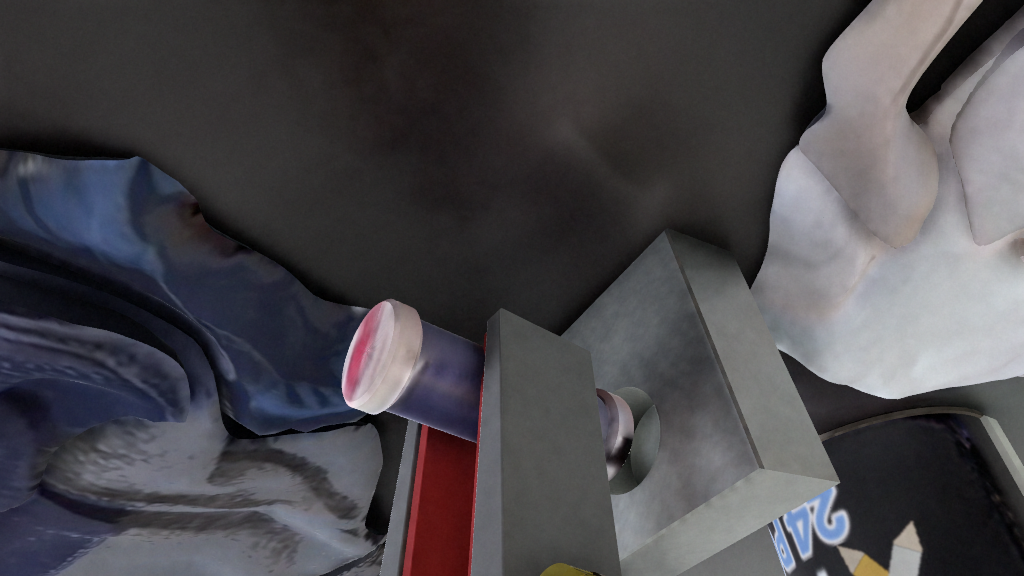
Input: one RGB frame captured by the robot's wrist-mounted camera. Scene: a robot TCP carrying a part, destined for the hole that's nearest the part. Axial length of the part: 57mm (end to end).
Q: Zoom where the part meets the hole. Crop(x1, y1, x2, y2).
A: crop(270, 66, 780, 576)
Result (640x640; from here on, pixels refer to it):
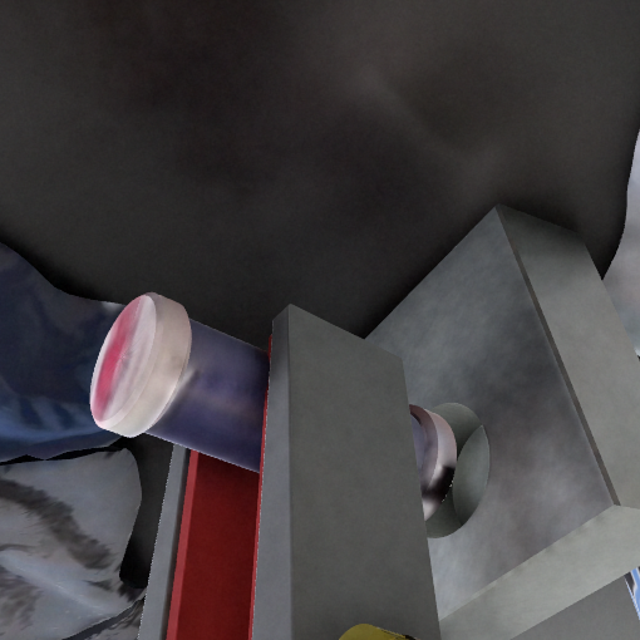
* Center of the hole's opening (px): x=440, y=469
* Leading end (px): x=414, y=471
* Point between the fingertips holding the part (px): x=287, y=401
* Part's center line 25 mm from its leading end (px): x=299, y=437
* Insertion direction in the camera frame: [0.84, 0.24, 0.48]
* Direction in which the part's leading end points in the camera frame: [0.81, 0.32, 0.49]
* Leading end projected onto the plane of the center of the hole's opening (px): x=468, y=480

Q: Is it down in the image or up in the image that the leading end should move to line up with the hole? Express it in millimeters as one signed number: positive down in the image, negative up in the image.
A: -1.1

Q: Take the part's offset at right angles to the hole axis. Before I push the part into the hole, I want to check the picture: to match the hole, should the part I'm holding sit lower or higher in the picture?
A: higher

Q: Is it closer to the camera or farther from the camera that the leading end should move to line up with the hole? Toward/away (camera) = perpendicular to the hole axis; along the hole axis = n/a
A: Farther

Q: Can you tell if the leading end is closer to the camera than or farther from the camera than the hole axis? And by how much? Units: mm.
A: 8.3 mm closer

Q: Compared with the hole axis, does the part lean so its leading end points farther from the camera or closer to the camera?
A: Farther

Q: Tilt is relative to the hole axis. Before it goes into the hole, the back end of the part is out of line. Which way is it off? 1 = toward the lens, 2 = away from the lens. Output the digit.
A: 1
